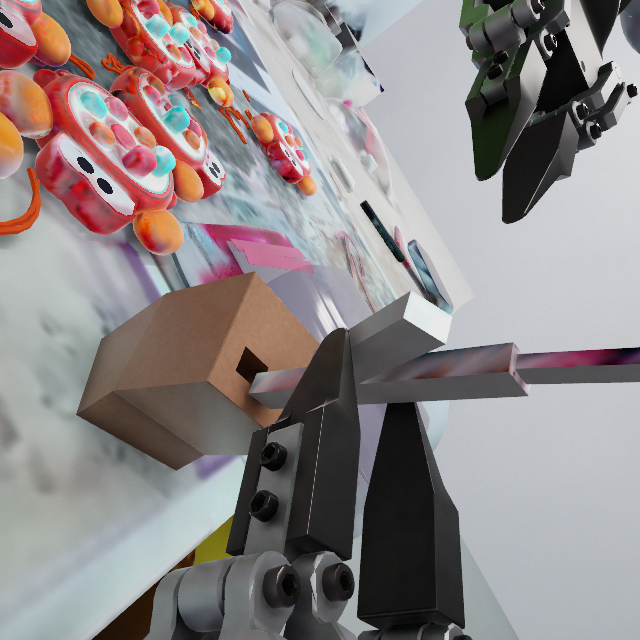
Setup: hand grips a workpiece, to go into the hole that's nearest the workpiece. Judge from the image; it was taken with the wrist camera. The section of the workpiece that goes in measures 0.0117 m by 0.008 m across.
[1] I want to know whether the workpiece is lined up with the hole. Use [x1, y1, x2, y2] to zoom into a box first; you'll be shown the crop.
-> [180, 300, 360, 480]
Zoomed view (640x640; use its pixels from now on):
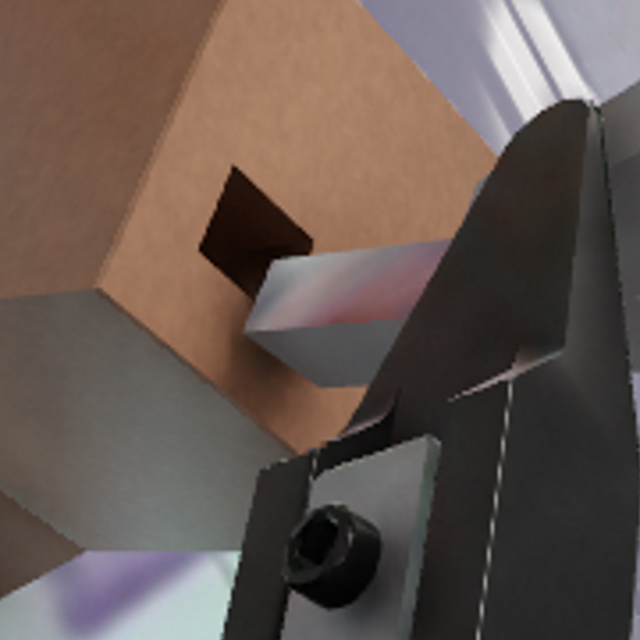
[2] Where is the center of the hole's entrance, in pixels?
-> x=258, y=246
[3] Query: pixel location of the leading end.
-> x=295, y=324
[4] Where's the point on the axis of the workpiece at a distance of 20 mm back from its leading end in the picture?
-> x=441, y=314
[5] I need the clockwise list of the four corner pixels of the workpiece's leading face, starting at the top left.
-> x=273, y=260, x=346, y=317, x=318, y=388, x=242, y=332
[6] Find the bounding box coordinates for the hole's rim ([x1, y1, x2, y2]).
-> [197, 163, 315, 327]
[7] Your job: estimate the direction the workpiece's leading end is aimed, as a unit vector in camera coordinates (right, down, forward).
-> [-0.73, 0.13, 0.67]
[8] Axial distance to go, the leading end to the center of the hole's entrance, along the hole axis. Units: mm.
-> 2.8 mm
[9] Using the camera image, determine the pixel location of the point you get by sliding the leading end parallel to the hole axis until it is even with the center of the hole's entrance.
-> x=274, y=326
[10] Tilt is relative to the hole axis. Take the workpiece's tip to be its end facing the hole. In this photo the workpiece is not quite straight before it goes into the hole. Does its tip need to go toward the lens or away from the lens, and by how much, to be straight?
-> Toward the lens, 8°
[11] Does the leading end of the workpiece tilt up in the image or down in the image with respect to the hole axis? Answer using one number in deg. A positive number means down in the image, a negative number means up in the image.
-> 0
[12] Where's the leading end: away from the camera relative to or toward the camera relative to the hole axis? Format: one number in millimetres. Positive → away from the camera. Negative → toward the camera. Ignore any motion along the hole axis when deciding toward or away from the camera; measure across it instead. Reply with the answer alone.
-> 1.4
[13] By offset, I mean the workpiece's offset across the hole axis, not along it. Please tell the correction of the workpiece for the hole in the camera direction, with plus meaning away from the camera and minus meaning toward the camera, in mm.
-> -1.4 mm
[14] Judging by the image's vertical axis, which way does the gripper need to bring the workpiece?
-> Up
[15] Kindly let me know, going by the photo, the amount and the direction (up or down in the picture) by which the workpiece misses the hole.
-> Down, 7.9 mm
